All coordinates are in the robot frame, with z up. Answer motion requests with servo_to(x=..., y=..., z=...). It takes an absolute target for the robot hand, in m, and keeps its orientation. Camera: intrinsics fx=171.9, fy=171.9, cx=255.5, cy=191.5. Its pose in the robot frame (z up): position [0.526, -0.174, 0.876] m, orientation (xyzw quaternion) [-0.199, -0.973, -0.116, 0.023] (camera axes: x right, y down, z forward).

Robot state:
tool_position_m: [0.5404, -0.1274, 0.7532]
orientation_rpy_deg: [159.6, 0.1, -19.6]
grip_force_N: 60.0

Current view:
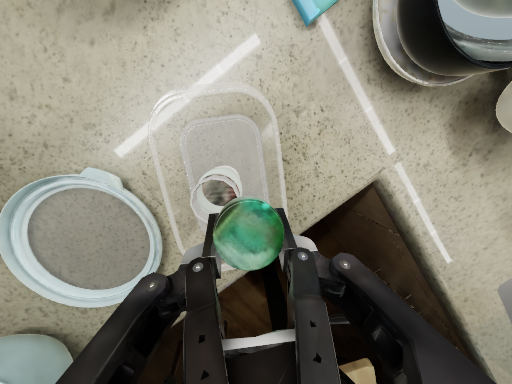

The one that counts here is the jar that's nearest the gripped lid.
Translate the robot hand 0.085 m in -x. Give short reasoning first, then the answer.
Now at [0.5404, -0.1274, 0.7532]
Move by [-0.0850, 0.0000, 0.0000]
x: 0.5404 - 0.0850 = 0.4554
y: -0.1274 + 0.0000 = -0.1274
z: 0.7532 + 0.0000 = 0.7532
Answer: servo_to(x=0.4554, y=-0.1274, z=0.7532)
